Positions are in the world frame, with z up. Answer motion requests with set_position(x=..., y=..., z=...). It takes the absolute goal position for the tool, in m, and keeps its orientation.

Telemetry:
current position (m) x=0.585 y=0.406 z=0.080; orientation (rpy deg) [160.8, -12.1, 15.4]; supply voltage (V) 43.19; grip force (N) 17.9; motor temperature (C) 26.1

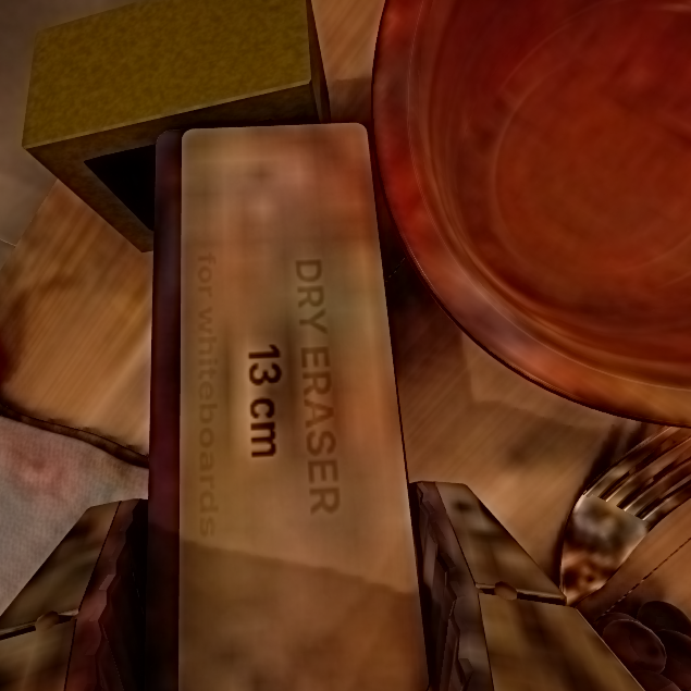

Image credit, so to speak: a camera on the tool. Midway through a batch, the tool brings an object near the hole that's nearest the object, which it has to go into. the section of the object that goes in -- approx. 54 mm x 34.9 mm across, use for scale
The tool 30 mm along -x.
set_position(x=0.555, y=0.406, z=0.080)
